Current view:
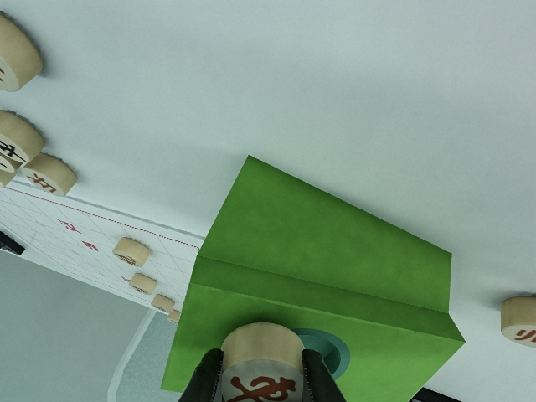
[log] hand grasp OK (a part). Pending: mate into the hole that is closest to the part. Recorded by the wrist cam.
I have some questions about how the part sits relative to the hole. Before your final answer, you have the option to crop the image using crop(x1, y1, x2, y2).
crop(120, 152, 370, 402)
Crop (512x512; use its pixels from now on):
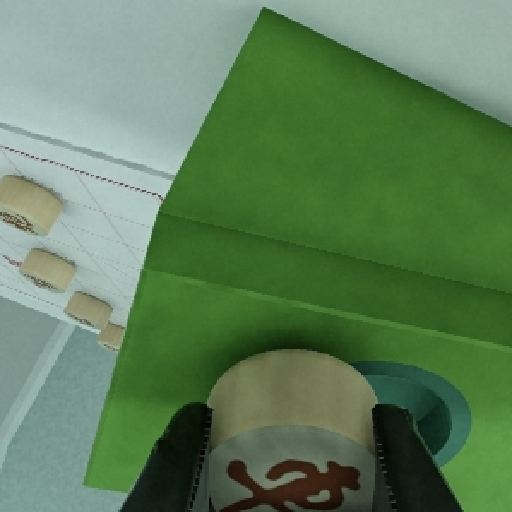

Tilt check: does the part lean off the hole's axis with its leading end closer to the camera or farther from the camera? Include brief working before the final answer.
If it were straight, the part would be seen about 55° from end-on
It's seen about 51° from end-on
Its back end leans 55 - 51 = 4° closer to the camera, so its leading end points farther from the camera
Answer: Farther

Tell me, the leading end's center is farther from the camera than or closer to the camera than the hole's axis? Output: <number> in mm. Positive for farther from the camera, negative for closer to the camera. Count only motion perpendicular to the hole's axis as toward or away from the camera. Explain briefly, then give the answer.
Leading end at (293, 408), hole at (366, 430)
Gap along the axis ≈ 4.4 mm
Pushed straight in, it lands at (292, 382)
Its miss has a component of 52.6 px closer to the camera
Scale that way ≈ 4.04 px/mm
Offset = 52.6 / 4.04 = 13.0 mm
Answer: -13.0

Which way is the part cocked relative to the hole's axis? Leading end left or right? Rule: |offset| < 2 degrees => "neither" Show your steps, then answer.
Leading end at (293, 408)
10 mm back along its center line: (291, 473)
If it were straight, that would be at (293, 476)
The difference has a component of 1.6 px left
At about 7.59 px/mm, that's 1.6 / 7.59 = 0.2 mm
Its back end leans asin(0.2 / 10) = 1° that way, so its leading end points right
Answer: neither

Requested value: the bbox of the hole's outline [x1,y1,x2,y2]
[281, 375, 451, 479]

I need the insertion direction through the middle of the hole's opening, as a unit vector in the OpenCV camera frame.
[-0.02, -0.51, 0.86]

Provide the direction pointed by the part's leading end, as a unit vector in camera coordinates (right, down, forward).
[0.01, -0.44, 0.90]

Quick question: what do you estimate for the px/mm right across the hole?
6.3

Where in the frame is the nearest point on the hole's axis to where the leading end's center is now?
(368, 457)
